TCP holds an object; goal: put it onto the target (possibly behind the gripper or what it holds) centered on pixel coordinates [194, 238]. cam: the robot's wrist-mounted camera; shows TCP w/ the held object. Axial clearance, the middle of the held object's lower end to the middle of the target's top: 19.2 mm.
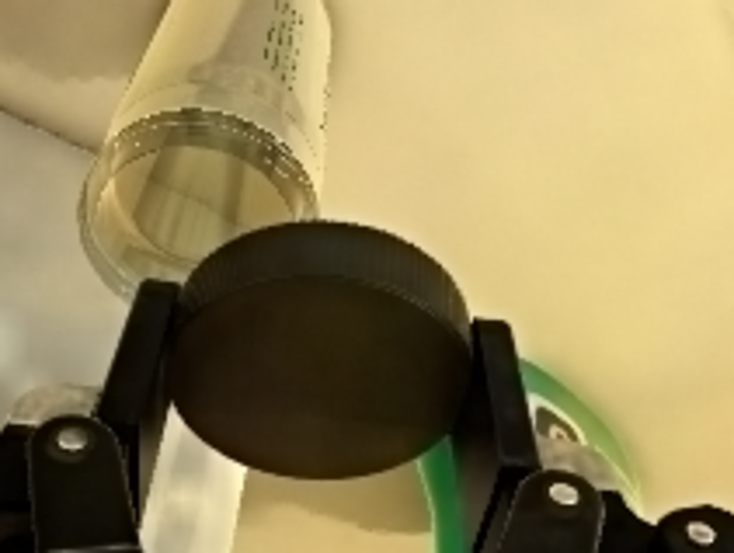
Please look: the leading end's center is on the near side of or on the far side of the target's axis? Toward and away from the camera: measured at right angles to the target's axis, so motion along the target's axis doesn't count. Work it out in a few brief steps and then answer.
Leading end at (320, 335), target at (194, 238)
Gap along the axis ≈ 19.2 mm
Pushed straight on, it lands at (324, 270)
Its miss has a component of 11.1 px to the far side
Scale that way ≈ 4.33 px/mm
Offset = 11.1 / 4.33 = 2.6 mm
Final answer: Far side
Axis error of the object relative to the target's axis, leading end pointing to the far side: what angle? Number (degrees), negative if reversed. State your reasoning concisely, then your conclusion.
If it were straight, the object would be seen about 40° from end-on
It's seen about 45° from end-on
Its back end leans 45 - 40 = 5° to the far side, so its leading end points to the near side
Final answer: -5
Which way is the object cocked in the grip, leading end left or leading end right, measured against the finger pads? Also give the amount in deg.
Left, 2°
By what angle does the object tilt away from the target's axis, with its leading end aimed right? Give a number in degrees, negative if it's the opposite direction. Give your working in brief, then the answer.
Leading end at (320, 335)
10 mm back along its center line: (319, 377)
If it were straight, that would be at (318, 373)
The difference has a component of 1.5 px right
At about 6.07 px/mm, that's 1.5 / 6.07 = 0.2 mm
Its back end leans asin(0.2 / 10) = 1° that way, so its leading end points left
Final answer: -1
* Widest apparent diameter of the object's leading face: 297 px
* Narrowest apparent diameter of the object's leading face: 210 px
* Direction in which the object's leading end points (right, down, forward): [0.04, -0.54, 0.84]
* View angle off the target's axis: 35°
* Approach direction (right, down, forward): [0.05, -0.47, 0.88]
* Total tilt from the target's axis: 5°
